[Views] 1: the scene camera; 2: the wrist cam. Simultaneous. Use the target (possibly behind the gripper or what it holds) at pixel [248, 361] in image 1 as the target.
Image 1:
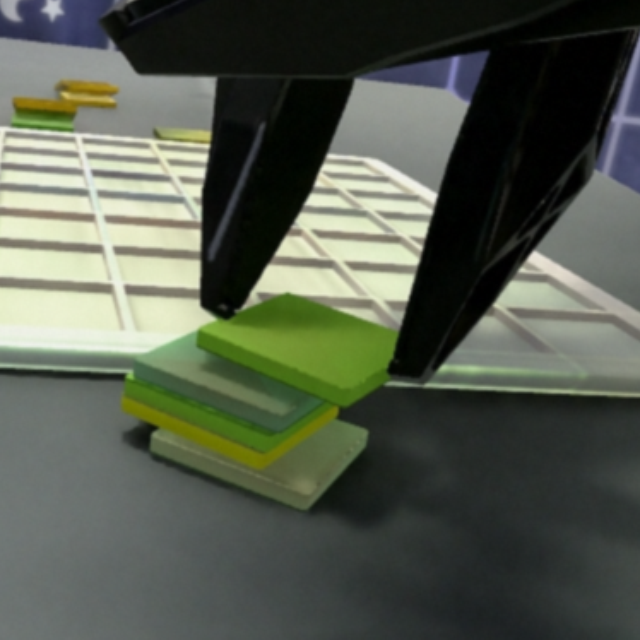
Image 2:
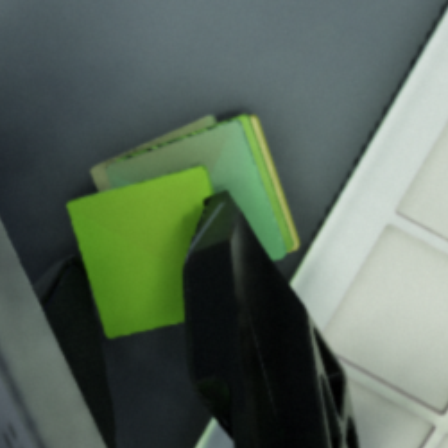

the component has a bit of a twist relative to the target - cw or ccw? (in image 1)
cw
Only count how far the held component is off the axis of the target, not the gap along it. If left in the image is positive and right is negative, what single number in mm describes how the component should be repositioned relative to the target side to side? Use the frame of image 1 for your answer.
+9.5 mm
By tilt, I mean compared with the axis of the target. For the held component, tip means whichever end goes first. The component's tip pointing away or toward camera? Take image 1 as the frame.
away
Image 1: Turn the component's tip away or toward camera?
toward
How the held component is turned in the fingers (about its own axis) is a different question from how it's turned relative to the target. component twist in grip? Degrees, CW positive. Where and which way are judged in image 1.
+6°
